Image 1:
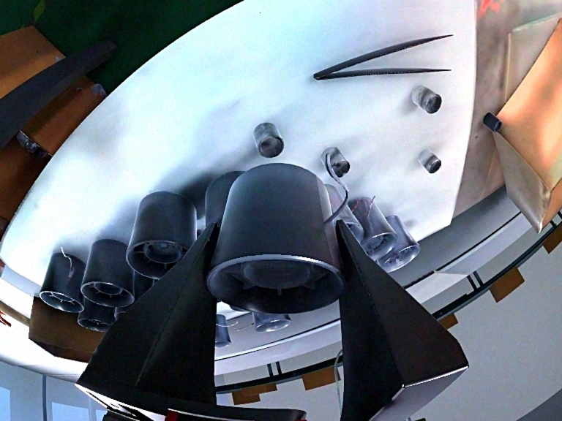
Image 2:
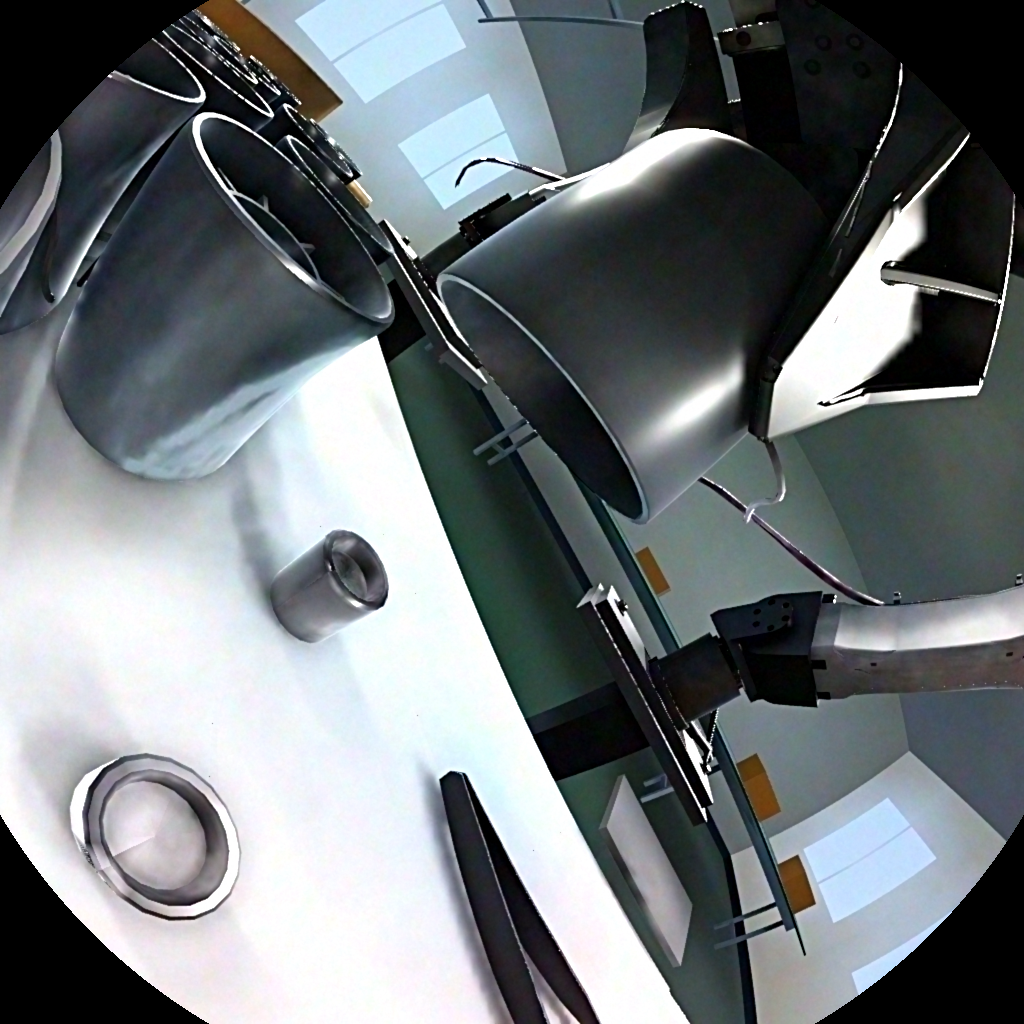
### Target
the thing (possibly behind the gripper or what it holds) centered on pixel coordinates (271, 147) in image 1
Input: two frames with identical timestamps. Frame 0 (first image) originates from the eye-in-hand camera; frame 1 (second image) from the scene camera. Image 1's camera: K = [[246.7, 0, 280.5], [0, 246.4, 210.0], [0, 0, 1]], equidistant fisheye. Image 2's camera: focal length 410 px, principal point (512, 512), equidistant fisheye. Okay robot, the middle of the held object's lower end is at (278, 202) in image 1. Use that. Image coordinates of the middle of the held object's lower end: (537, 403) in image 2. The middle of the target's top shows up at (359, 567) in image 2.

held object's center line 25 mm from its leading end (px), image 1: (277, 242)
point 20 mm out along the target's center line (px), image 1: (277, 165)
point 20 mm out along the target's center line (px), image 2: (438, 516)
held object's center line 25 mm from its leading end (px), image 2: (643, 320)
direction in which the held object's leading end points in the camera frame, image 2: [-0.76, 0.64, 0.05]
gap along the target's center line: 44.6 mm
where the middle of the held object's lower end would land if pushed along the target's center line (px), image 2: (342, 535)
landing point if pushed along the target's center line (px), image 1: (263, 155)

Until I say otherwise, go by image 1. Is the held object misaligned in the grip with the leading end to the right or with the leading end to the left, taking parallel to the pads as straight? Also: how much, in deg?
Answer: right, 1 deg

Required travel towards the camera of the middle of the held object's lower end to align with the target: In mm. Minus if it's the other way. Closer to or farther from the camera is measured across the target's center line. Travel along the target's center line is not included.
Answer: 3.7

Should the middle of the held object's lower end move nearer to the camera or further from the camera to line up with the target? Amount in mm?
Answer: nearer, 3.7 mm

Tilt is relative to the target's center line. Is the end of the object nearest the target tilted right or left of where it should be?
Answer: right

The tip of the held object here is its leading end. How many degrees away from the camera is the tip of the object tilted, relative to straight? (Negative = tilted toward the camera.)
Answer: 4°

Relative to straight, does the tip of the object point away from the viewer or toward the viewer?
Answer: away
